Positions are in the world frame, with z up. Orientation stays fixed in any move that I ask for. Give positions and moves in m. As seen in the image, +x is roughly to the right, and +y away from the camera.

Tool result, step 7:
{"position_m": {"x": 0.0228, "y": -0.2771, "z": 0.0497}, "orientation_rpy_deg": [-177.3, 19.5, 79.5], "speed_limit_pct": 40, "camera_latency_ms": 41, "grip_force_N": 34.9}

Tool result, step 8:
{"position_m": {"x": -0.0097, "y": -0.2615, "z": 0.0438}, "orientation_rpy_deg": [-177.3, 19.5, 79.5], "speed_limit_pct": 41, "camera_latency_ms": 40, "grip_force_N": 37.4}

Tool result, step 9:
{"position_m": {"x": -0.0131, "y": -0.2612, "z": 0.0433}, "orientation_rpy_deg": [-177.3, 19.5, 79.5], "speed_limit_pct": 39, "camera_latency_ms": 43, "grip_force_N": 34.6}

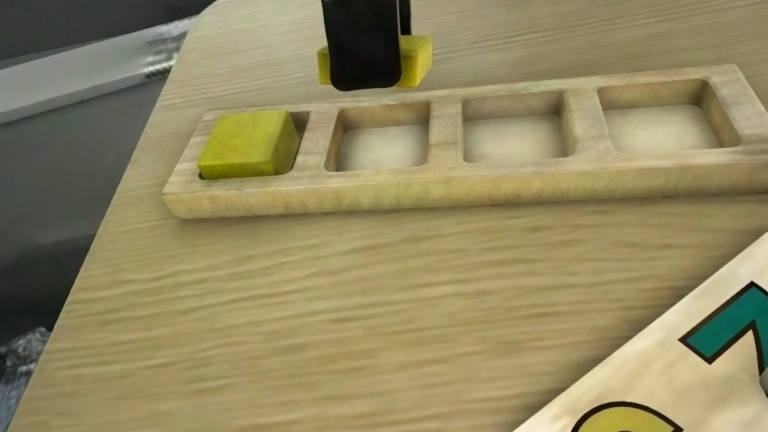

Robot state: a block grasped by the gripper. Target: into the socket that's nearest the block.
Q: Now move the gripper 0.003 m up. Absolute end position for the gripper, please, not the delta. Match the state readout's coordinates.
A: {"x": -0.0131, "y": -0.2612, "z": 0.0463}
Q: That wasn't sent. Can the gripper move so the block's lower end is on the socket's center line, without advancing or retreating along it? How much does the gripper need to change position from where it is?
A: {"x": -0.0042, "y": 0.0060, "z": 0.0000}
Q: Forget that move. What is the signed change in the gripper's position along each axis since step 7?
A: {"x": -0.0359, "y": 0.0159, "z": -0.0064}
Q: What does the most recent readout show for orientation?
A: [-177.3, 19.5, 79.5]
